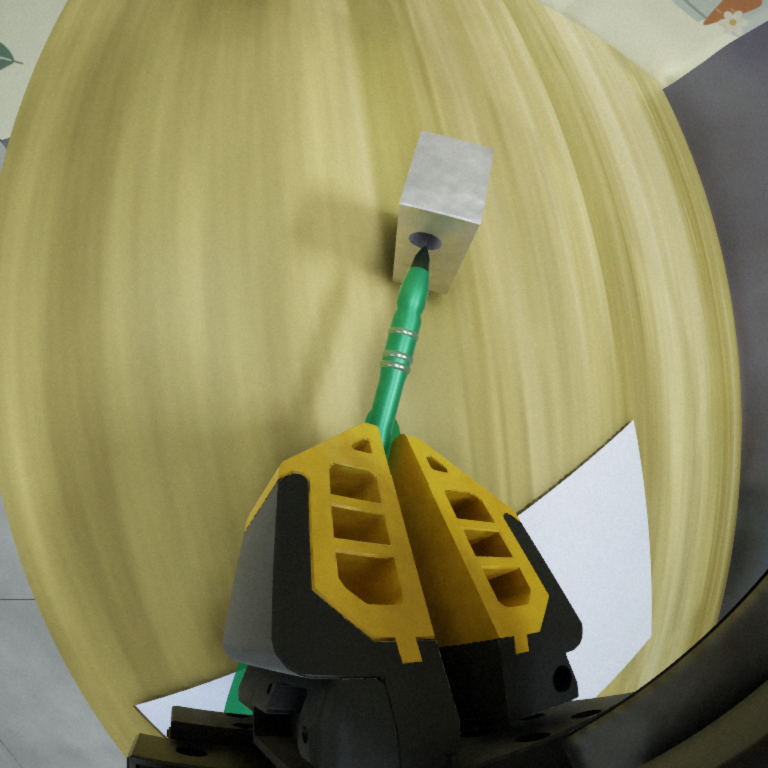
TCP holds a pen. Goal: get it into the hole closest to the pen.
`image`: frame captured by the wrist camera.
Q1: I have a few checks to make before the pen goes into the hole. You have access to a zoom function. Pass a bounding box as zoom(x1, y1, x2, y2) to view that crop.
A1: zoom(370, 200, 510, 340)
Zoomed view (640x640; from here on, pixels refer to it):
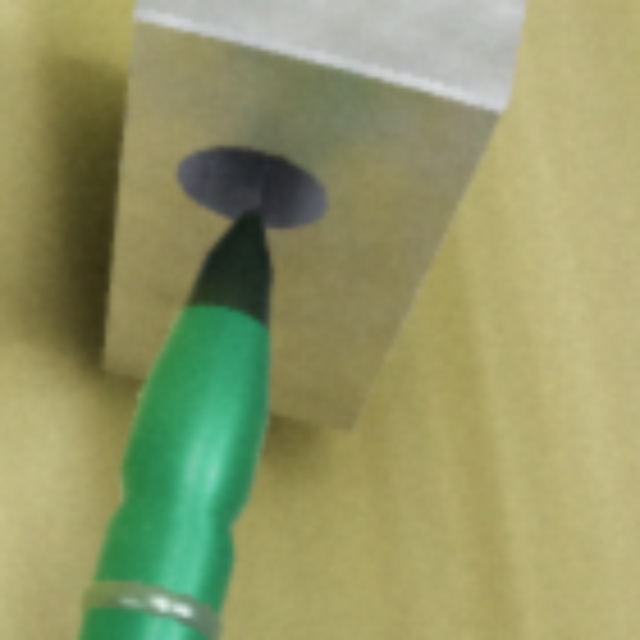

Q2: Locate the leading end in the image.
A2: (251,216)

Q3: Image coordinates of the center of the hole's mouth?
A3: (252,189)

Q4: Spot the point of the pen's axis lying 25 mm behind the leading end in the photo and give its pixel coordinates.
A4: (169,545)

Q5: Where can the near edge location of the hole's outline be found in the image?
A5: (261,151)

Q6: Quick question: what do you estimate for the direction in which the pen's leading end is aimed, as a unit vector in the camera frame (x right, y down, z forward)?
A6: [0.24, -0.96, 0.14]

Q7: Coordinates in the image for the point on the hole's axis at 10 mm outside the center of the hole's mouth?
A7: (220,316)

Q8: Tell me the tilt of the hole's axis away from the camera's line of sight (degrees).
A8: 61°

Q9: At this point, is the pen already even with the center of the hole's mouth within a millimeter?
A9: Yes

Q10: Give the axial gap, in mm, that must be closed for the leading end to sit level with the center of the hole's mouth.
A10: 0.1 mm

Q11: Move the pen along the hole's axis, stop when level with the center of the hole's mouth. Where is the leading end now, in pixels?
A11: (251,216)

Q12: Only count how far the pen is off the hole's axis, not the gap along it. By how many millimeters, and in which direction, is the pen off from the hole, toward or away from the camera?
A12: 3.8 mm away from the camera

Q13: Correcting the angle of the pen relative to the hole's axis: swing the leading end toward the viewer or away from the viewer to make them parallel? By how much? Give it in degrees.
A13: 0°

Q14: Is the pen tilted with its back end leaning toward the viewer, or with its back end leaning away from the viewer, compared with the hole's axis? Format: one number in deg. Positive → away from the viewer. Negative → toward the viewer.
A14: 0
